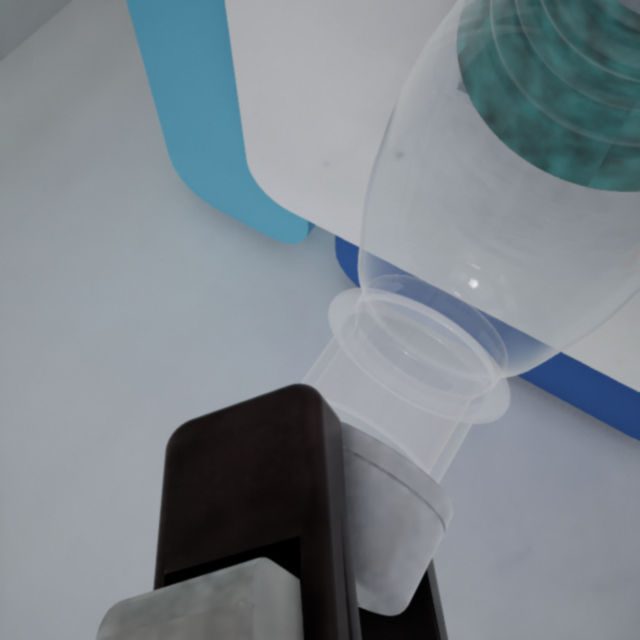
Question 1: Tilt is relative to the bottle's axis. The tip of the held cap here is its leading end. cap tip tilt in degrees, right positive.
-5

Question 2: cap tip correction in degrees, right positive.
5
